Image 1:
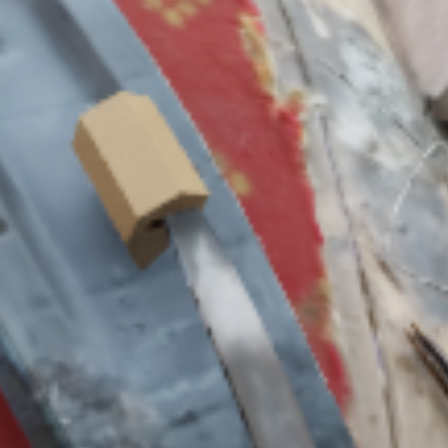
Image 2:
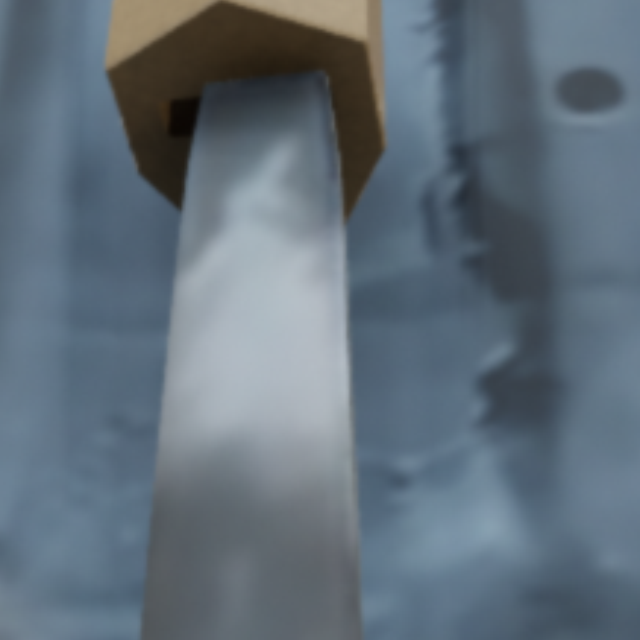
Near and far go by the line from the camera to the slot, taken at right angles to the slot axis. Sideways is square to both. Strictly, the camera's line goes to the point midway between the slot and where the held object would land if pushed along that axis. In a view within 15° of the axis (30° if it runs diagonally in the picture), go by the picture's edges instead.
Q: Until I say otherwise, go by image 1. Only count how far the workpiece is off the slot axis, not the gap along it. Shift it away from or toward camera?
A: Away

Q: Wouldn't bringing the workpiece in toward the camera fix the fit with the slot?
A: No

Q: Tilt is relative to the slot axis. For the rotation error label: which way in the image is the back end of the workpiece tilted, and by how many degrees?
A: Left, 3°

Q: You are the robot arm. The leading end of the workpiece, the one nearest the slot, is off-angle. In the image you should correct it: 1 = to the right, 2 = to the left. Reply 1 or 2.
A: 2

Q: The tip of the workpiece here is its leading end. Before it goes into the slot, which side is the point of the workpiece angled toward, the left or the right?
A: It's angled toward the right.

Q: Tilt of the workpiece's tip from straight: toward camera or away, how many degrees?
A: Toward, 4°

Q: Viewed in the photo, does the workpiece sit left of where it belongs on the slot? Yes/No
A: No
